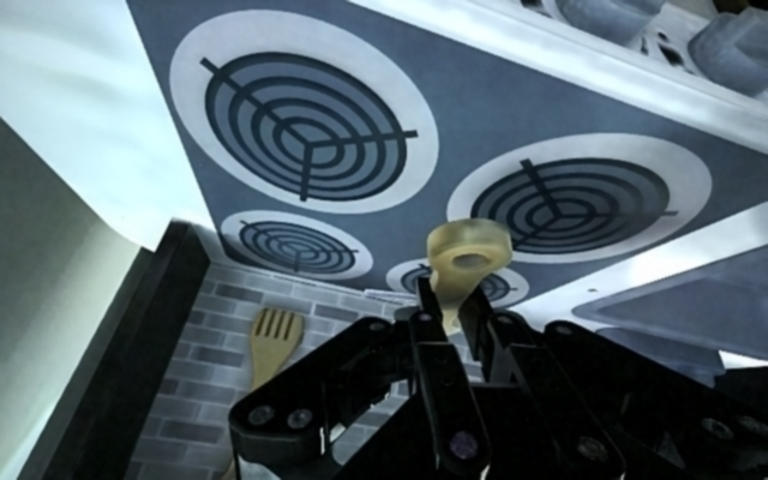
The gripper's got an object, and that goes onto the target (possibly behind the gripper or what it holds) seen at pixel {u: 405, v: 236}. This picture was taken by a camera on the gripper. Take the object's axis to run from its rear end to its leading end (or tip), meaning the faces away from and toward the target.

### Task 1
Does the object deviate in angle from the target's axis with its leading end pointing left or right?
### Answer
left
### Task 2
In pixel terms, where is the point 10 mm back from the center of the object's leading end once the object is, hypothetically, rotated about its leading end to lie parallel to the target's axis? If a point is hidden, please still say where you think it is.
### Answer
[442, 314]
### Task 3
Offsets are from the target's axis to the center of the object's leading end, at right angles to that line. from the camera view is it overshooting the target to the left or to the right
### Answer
to the right
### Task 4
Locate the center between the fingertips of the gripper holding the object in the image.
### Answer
[444, 296]
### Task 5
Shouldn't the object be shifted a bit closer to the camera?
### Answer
No
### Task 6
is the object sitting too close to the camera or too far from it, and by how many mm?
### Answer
too close to the camera, 17.8 mm
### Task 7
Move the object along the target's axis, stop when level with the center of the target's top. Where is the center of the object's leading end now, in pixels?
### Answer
[448, 226]
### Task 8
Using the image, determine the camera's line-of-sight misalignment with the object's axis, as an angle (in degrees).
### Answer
71 deg
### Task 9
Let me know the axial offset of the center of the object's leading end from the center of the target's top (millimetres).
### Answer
43.7 mm
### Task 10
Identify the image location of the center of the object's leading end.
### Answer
[444, 296]
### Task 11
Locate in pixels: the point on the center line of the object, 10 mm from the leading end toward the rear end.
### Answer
[445, 314]
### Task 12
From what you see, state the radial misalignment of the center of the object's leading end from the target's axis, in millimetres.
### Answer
31.3 mm
